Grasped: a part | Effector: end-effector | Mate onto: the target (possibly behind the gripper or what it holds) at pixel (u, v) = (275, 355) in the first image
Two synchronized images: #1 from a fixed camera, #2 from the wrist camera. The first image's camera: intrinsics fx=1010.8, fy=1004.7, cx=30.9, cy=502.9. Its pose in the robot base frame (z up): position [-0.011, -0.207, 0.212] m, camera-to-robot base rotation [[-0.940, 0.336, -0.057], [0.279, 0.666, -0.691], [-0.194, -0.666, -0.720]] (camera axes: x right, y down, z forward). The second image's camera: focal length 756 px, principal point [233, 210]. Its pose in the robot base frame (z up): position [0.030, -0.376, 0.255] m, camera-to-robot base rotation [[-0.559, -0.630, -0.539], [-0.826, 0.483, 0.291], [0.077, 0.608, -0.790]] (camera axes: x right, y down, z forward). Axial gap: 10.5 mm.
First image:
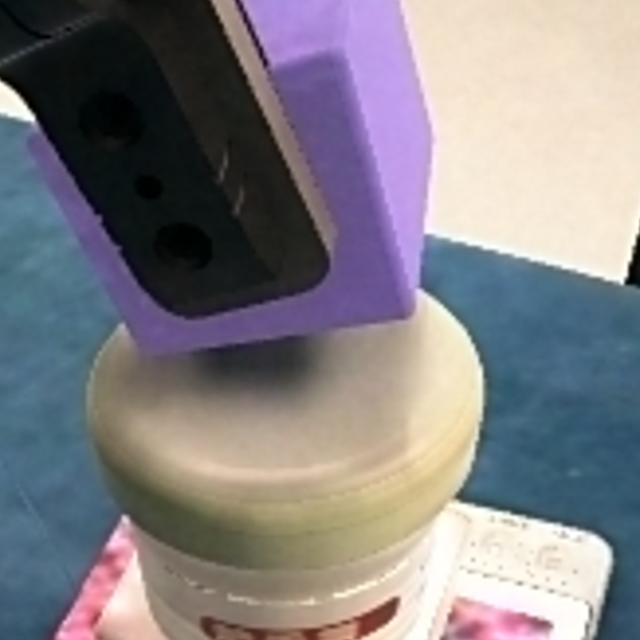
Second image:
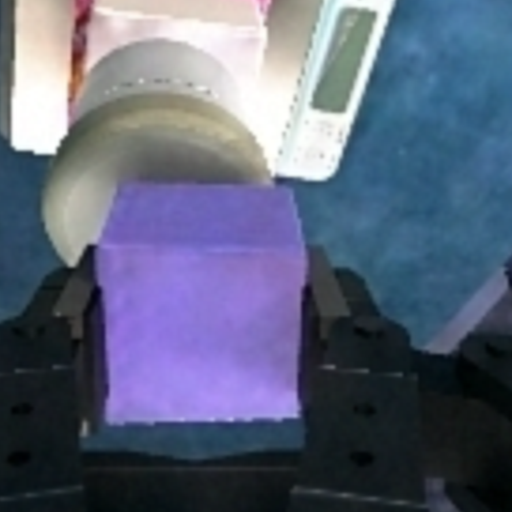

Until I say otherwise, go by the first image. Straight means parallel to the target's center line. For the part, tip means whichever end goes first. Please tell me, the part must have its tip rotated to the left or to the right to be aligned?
To the left.
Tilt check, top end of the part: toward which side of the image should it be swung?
Right
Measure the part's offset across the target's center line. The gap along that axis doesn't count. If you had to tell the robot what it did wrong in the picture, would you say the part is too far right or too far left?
I'd say it's too far right.
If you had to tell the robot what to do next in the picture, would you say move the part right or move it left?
I'd say move it left.
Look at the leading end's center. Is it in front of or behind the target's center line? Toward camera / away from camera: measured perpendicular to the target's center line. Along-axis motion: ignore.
behind
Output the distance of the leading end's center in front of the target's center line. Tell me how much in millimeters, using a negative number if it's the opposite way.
-9.8
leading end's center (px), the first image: [289, 250]
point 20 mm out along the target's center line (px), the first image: [271, 233]
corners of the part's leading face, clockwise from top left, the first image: [195, 197], [436, 138], [416, 321], [141, 363]
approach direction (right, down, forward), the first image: [0.19, 0.67, 0.72]
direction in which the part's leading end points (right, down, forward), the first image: [0.45, 0.63, 0.64]
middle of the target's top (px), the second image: [160, 226]
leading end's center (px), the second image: [205, 256]
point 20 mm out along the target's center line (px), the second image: [160, 285]
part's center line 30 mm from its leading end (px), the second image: [203, 326]
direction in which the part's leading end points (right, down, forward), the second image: [-0.02, -0.38, 0.92]
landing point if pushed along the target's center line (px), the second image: [203, 226]
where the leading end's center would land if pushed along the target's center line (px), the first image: [290, 311]
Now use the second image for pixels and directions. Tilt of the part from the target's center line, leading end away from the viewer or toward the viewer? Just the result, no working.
away
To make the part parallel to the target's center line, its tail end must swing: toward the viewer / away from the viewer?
away
